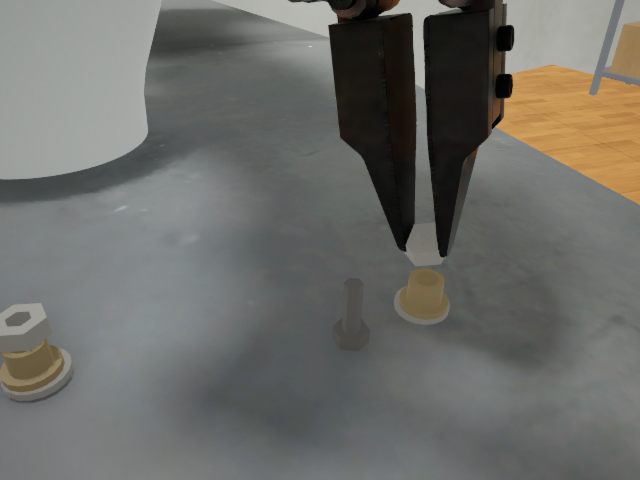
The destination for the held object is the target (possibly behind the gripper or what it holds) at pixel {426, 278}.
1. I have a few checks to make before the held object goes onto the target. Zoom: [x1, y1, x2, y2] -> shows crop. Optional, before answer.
[390, 220, 490, 320]
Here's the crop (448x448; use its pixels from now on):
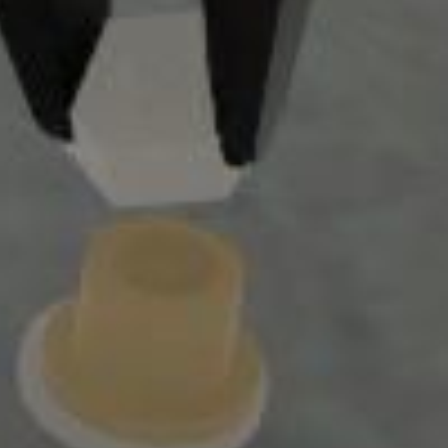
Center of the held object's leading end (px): (169, 136)
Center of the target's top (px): (164, 262)
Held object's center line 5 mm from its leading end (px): (158, 78)
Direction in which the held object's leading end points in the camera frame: [0.27, 0.71, 0.65]
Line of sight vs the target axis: 54 degrees
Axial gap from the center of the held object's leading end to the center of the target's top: 8.5 mm
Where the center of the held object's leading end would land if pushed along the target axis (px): (153, 247)
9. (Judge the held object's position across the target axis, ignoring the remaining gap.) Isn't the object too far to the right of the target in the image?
No
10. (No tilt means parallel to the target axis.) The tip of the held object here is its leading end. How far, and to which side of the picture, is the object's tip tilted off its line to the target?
13° to the right
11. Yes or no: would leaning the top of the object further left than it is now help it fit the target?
no
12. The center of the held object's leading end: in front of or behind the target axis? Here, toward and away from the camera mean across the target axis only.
Behind
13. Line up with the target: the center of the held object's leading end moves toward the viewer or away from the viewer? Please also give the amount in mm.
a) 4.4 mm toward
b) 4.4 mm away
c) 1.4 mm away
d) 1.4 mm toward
d
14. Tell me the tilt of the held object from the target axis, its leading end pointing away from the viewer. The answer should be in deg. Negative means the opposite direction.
14
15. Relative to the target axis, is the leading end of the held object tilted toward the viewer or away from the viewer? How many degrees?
14 degrees away
